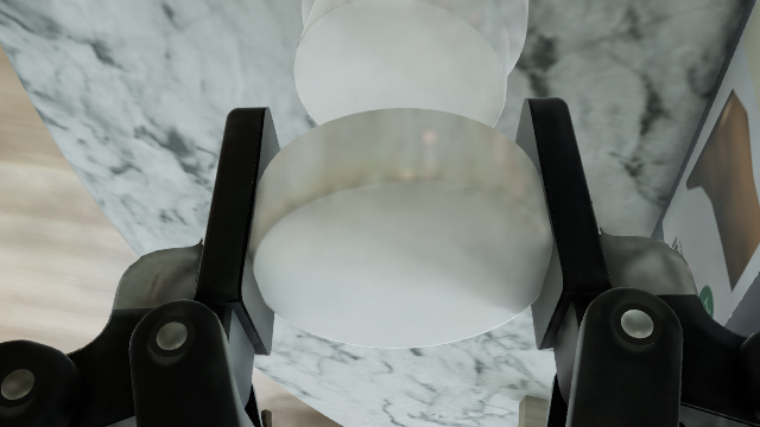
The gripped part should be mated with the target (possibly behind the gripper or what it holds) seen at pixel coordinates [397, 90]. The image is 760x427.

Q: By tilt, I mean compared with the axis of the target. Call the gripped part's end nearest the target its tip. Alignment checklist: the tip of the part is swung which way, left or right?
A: left

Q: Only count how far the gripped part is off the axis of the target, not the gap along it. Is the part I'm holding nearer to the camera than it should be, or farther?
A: It's farther than it should be.

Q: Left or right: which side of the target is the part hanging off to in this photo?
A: right

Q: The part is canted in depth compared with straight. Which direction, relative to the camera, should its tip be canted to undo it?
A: Toward the camera

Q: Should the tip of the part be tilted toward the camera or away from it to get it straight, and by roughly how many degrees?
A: Toward the camera, 2°

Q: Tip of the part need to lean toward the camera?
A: Yes
